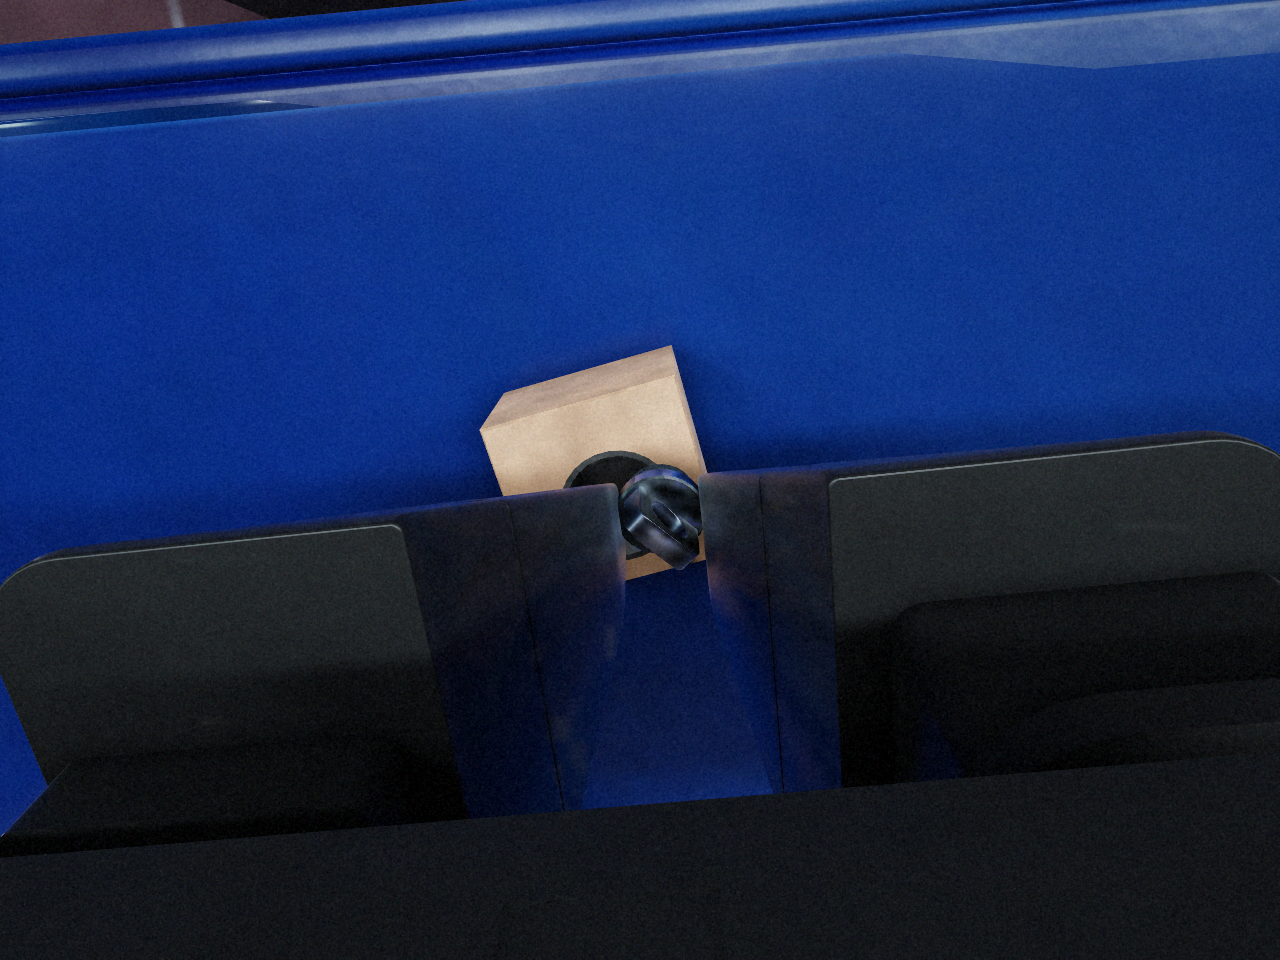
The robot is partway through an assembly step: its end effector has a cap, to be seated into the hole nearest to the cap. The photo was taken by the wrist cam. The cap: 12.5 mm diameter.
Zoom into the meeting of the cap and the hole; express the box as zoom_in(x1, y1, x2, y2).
zoom_in(500, 310, 870, 680)
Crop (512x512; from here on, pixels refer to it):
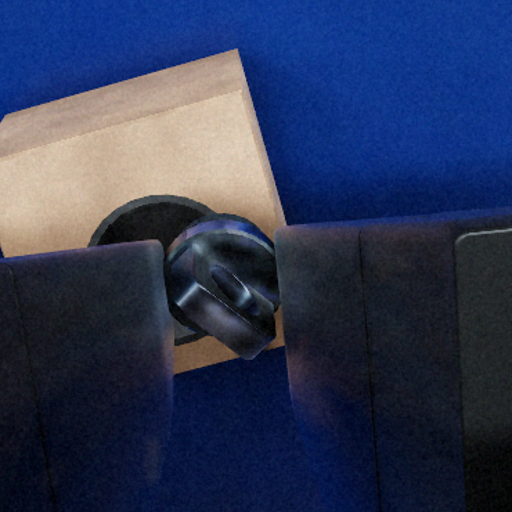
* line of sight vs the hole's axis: 20 degrees
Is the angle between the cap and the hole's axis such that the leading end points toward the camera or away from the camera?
toward
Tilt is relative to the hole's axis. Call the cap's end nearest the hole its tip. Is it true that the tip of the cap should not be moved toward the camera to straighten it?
Yes
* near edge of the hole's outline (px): [166, 202]
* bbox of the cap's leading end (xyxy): [172, 211, 270, 297]
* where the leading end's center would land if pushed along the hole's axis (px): [220, 218]
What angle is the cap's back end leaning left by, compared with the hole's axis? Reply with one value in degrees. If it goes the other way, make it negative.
-1
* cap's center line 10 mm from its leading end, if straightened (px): [222, 289]
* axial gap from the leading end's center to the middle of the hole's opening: 12.8 mm
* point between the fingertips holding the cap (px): [233, 268]
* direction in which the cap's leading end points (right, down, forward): [0.00, -0.47, 0.88]
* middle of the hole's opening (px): [164, 272]
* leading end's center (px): [221, 255]
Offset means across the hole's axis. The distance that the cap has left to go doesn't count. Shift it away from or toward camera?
Away
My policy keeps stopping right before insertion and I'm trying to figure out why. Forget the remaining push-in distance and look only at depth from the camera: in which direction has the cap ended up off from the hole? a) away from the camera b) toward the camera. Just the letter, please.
b
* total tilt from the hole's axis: 10 degrees
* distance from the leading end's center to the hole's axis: 9.2 mm
